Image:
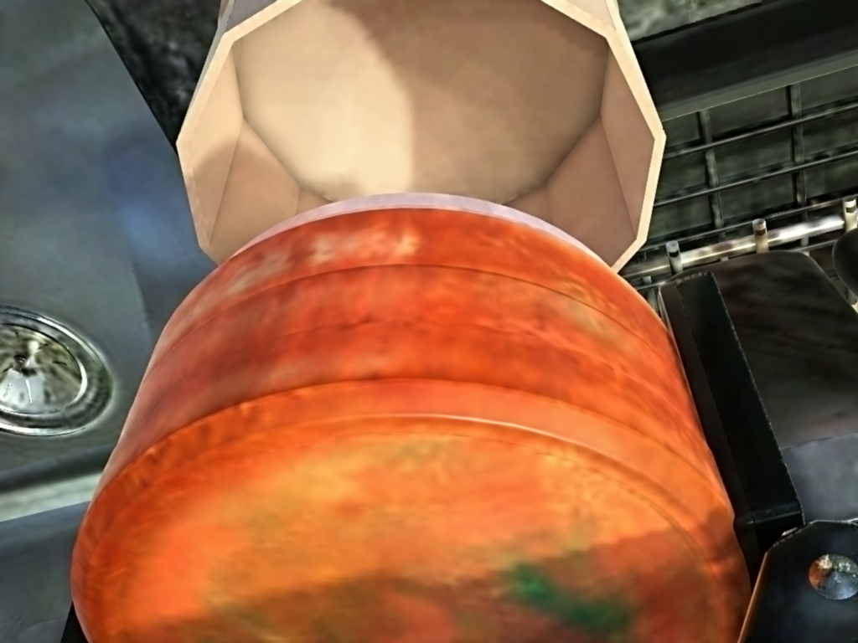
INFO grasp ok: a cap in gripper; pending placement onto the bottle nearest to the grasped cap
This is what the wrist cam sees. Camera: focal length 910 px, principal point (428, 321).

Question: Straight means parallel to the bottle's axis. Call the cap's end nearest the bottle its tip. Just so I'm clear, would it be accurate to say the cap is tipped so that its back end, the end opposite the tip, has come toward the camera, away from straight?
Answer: Yes

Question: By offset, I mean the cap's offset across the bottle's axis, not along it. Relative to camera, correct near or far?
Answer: Near

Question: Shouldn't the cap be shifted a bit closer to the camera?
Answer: Yes

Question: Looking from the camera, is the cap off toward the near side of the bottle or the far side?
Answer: Far side
